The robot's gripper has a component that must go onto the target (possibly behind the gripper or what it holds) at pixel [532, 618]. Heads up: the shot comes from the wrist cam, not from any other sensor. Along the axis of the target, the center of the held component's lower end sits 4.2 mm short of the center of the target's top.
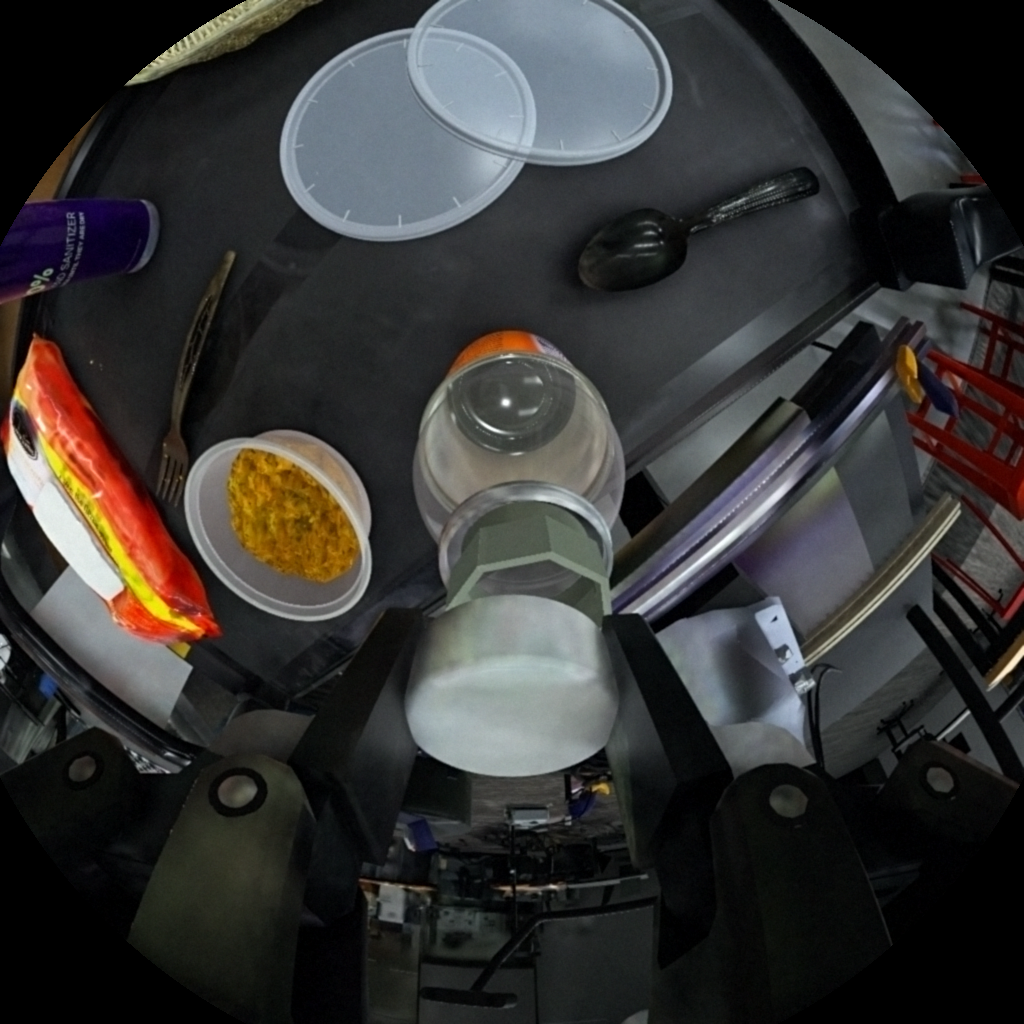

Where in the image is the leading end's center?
[512, 668]
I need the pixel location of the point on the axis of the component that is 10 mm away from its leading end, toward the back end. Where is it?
[512, 715]
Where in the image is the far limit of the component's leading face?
[516, 720]
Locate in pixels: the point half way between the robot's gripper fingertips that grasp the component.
[513, 659]
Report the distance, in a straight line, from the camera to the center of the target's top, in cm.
6.8 cm
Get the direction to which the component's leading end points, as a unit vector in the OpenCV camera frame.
[-0.01, -0.46, 0.89]
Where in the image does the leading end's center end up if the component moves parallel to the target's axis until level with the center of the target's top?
[511, 650]
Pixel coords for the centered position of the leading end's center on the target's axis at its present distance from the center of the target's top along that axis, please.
[533, 637]
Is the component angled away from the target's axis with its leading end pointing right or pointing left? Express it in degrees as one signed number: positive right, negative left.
0
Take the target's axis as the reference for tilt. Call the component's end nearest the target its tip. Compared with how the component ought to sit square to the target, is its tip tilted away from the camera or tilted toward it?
Away from the camera
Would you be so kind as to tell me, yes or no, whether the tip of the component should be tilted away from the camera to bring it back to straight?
No
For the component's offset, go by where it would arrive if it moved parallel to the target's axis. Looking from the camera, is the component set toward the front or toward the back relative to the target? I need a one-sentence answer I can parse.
It is set toward the back.
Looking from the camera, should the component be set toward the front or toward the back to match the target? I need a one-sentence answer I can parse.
It should be set toward the front.
